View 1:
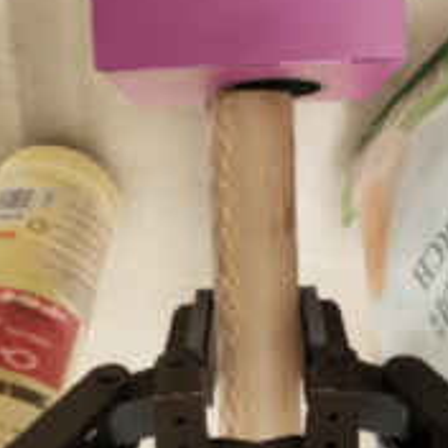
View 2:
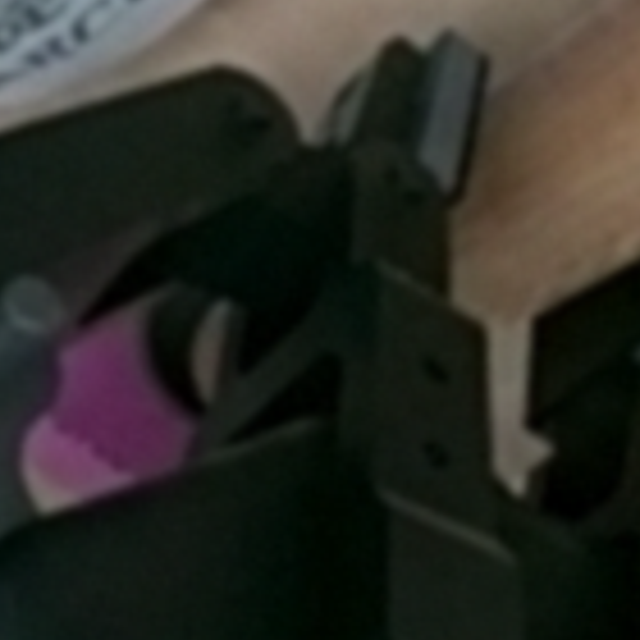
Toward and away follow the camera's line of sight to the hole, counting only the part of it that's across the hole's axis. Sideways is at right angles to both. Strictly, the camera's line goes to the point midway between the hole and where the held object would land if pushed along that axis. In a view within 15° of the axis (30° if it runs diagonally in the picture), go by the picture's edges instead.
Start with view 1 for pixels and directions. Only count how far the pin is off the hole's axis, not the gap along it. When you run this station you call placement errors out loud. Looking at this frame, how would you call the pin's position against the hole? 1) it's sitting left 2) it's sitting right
1
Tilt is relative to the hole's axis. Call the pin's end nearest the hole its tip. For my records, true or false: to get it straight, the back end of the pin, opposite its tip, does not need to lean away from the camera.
True
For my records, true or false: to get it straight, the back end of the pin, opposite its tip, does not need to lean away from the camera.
True
